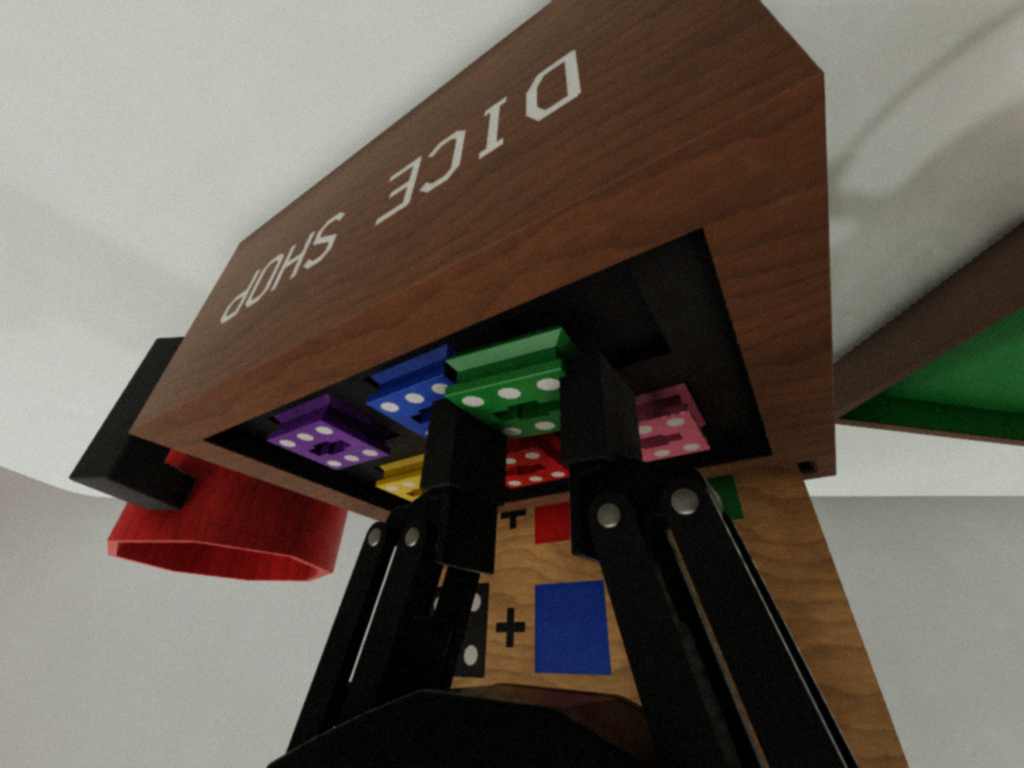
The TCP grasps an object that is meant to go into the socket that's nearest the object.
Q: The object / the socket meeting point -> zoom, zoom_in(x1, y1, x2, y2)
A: zoom_in(310, 130, 750, 570)
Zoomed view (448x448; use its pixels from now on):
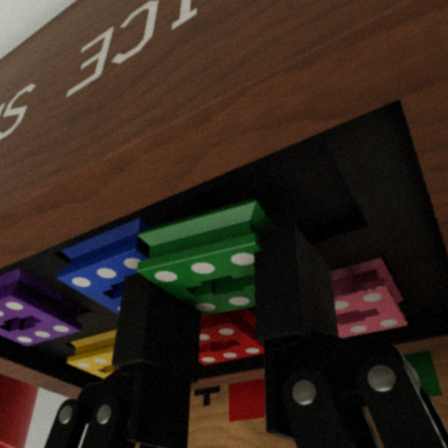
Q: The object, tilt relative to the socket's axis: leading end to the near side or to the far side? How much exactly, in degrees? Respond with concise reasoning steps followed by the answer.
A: If it were straight, the object would be seen about 54° from end-on
It's seen about 58° from end-on
Its tail end leans 58 - 54 = 4° to the far side, so its leading end points to the near side
=> 4° to the near side
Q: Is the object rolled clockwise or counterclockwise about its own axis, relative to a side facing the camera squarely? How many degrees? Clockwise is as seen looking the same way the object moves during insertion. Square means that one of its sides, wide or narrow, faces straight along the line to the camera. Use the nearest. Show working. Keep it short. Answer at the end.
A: Across its leading end, its midline runs from [174, 252] to [277, 226]
Square to the camera, that would run from [166, 239] to [280, 241]
So it's rolled about 27° counterclockwise
=> 27° counterclockwise
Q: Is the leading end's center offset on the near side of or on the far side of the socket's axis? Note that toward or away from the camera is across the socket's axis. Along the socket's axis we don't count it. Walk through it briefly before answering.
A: Leading end at [223, 240], socket at [283, 211]
Gap along the axis ≈ 4.8 mm
Pushed straight in, it lands at [223, 222]
Its miss has a component of 7.9 px to the far side
Scale that way ≈ 2.91 px/mm
Offset = 7.9 / 2.91 = 2.7 mm
=> far side
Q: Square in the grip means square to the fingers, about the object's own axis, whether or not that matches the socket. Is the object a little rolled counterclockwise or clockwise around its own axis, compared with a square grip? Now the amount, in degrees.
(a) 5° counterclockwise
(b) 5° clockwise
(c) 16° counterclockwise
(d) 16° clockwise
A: b
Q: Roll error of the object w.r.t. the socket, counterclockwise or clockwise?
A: clockwise
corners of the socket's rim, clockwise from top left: [192, 195], [325, 140], [369, 226], [254, 261]
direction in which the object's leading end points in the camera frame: [0.04, -0.87, 0.49]
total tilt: 4°
